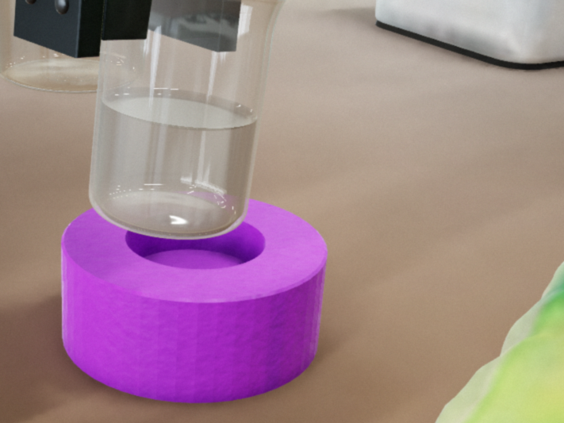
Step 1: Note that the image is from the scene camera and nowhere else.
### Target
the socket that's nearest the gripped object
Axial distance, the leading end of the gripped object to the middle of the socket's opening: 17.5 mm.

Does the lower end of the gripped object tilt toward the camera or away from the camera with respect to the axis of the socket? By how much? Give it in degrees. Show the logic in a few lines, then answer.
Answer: If it were straight, the gripped object would be seen about 67° from end-on
It's seen about 70° from end-on
Its back end leans 70 - 67 = 3° away from the camera, so its lower end points toward the camera
So: 3° toward
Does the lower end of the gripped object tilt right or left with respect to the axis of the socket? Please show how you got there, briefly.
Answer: Lower end at (167, 215)
30 mm back along its center line: (183, 77)
If it were straight, that would be at (171, 78)
The difference has a component of 11.4 px right
At about 4.96 px/mm, that's 11.4 / 4.96 = 2.3 mm
Its back end leans asin(2.3 / 30) = 4° that way, so its lower end points left
So: left
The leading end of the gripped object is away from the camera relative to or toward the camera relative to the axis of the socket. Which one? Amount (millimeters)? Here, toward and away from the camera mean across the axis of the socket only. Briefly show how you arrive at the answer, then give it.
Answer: Lower end at (167, 215), socket at (195, 238)
Gap along the axis ≈ 17.5 mm
Pushed straight in, it lands at (164, 288)
Its miss has a component of 50.9 px toward the camera
Scale that way ≈ 1.84 px/mm
Offset = 50.9 / 1.84 = 27.7 mm
So: 27.7 mm toward
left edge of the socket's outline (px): (125, 235)
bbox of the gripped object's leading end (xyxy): [91, 190, 241, 243]
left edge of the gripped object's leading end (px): (91, 207)
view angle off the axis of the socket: 66°
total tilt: 5°
